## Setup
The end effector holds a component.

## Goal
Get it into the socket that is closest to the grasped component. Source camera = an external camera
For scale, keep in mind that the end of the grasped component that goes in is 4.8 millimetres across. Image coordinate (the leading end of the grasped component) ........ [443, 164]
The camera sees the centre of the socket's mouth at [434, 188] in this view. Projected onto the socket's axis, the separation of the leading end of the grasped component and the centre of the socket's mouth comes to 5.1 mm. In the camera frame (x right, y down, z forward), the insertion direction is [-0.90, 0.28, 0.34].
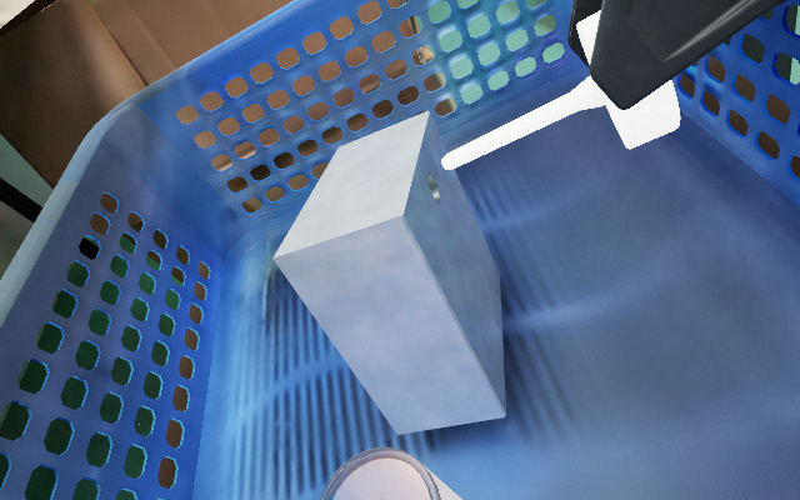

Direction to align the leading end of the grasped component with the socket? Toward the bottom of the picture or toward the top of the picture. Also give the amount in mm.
down, 5.6 mm
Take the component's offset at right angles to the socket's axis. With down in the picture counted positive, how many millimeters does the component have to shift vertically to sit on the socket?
5.6 mm
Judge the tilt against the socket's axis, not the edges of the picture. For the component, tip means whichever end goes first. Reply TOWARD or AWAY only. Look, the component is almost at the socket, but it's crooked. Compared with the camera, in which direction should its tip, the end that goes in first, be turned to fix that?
TOWARD
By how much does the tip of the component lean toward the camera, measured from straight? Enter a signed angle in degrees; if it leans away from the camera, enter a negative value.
-3°
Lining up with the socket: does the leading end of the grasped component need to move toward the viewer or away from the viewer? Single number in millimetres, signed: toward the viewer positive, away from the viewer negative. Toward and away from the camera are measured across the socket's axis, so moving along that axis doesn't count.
-0.2
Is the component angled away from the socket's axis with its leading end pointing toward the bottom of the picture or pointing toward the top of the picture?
down
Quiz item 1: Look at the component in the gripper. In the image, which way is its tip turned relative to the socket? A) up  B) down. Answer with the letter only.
B
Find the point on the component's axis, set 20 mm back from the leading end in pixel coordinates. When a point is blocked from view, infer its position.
[509, 133]
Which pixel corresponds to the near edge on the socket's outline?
[430, 190]
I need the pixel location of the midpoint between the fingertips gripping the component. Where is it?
[591, 72]
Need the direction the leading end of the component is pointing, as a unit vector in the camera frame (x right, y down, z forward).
[-0.84, 0.36, 0.40]
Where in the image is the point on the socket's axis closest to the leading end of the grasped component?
[450, 183]
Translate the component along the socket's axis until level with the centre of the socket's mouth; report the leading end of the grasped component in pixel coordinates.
[427, 170]
